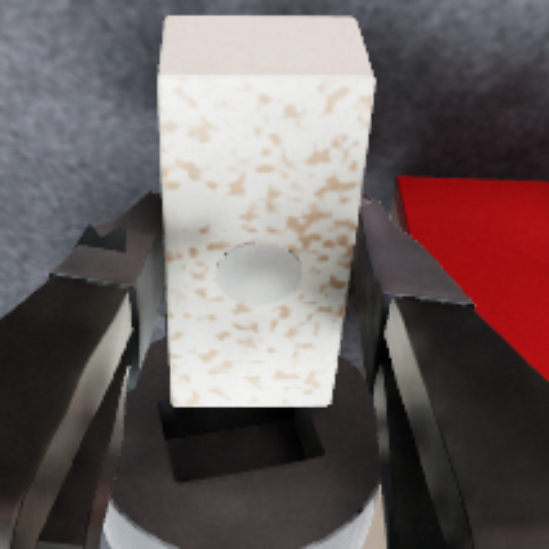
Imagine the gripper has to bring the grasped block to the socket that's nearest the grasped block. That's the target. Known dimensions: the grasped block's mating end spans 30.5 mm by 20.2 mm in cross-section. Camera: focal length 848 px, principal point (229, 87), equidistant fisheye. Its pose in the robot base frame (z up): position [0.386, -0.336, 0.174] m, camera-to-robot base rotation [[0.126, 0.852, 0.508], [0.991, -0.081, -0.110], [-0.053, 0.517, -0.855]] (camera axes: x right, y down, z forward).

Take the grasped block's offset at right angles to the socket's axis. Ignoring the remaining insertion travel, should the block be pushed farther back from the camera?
Yes.
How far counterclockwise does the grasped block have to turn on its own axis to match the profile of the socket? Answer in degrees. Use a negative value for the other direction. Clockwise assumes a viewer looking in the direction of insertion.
+12
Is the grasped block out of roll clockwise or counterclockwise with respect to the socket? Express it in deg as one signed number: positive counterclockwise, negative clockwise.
-12
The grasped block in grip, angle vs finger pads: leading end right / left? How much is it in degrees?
0 degrees
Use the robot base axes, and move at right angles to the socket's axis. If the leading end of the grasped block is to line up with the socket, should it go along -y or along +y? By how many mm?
1.7 mm -y
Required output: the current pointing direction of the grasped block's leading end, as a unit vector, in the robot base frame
[0.99, -0.14, 0.01]
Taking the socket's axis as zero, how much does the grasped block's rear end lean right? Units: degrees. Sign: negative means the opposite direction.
0
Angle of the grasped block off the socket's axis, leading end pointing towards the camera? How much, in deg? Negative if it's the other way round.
0
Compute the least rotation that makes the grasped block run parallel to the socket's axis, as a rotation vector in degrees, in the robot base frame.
[0, 0, 0]
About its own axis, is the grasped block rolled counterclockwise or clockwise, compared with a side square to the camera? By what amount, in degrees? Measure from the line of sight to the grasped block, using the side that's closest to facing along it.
4 degrees counterclockwise
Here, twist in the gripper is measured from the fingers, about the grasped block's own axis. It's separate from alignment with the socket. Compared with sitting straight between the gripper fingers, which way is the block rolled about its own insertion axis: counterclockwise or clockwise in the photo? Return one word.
counterclockwise
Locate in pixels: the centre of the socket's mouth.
(239, 429)
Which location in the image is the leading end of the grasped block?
(250, 369)
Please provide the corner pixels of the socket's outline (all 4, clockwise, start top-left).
(156, 401), (296, 378), (325, 455), (174, 483)
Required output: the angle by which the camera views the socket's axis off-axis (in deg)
36
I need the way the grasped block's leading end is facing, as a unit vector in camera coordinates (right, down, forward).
[-0.01, 0.86, 0.51]
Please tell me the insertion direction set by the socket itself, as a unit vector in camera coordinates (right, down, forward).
[-0.02, 0.86, 0.52]
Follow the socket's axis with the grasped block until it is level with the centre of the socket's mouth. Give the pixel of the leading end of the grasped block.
(246, 439)
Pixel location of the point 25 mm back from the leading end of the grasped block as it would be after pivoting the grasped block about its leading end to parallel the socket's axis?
(254, 281)
